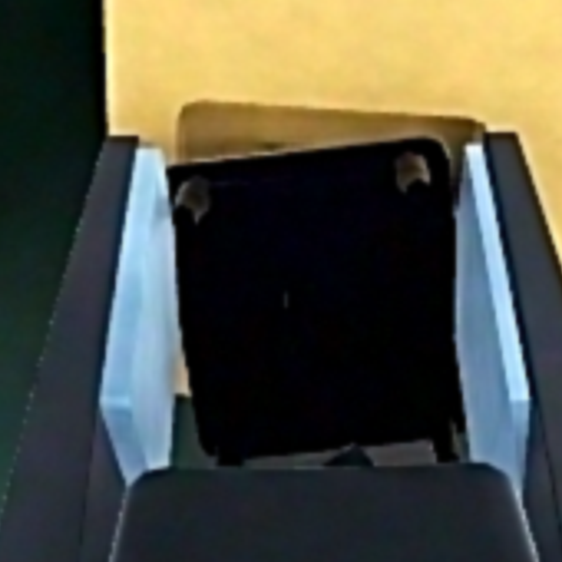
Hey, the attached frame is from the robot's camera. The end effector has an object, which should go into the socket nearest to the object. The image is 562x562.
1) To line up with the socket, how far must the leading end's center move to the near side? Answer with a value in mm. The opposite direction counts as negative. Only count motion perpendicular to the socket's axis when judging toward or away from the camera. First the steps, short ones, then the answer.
Leading end at [319, 302], socket at [322, 243]
Gap along the axis ≈ 10.6 mm
Pushed straight in, it lands at [320, 253]
Its miss has a component of 9.4 px to the far side
Scale that way ≈ 5.18 px/mm
Offset = 9.4 / 5.18 = 1.8 mm
=> 1.8

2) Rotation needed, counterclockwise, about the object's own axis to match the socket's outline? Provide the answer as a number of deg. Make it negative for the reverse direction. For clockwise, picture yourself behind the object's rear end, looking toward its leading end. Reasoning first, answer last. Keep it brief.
Across its leading end, its midline runs from [177, 315] to [461, 285]
Matched to the socket, that would run from [176, 290] to [461, 311]
So it's rolled about 11° counterclockwise
=> -11

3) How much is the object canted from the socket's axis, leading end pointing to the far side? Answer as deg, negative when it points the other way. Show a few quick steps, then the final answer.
If it were straight, the object would be seen about 43° from end-on
It's seen about 18° from end-on
Its rear end leans 43 - 18 = 25° to the near side, so its leading end points to the far side
=> 25

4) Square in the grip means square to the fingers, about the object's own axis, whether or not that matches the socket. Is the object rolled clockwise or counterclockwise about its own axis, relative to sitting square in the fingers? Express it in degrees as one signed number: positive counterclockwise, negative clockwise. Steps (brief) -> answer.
Across its leading end, its midline runs from [177, 315] to [461, 285]
Square in the fingers, that would run from [176, 302] to [462, 299]
So it's rolled about 6° counterclockwise
=> 6
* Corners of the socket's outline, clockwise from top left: [176, 96], [493, 119], [444, 360], [179, 344]
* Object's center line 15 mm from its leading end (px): [318, 339]
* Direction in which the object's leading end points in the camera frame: [-0.04, -0.07, 1.00]
